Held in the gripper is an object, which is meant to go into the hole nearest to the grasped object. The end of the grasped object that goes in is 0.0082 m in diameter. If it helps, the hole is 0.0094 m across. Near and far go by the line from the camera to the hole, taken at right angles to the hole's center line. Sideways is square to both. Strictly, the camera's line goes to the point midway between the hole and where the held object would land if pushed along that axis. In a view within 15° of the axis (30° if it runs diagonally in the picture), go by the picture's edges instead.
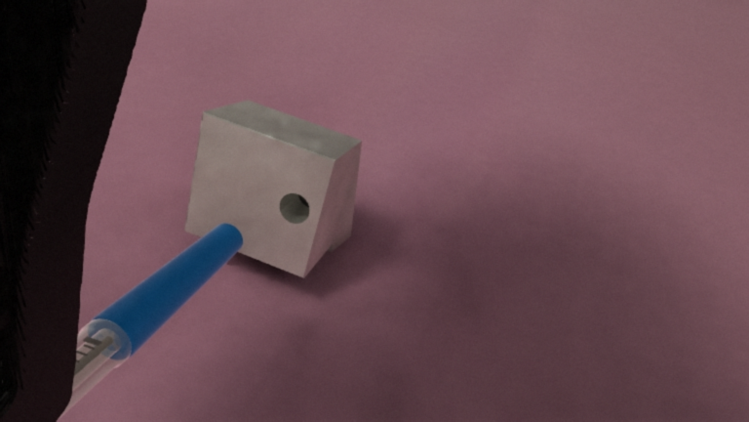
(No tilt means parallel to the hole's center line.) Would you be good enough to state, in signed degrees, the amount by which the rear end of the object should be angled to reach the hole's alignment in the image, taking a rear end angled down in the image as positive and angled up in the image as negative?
-3°
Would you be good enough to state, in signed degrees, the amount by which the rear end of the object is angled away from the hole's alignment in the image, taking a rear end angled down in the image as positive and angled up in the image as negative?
+3°
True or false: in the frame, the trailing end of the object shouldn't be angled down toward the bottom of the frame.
True
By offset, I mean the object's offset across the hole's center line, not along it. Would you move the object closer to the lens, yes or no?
Yes
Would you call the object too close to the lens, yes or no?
No
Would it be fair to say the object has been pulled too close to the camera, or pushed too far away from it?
pushed
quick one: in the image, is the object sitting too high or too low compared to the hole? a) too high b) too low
a
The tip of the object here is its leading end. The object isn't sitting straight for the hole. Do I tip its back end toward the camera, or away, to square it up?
Toward
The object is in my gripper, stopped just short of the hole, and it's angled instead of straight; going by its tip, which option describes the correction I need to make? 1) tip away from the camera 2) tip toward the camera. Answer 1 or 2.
1
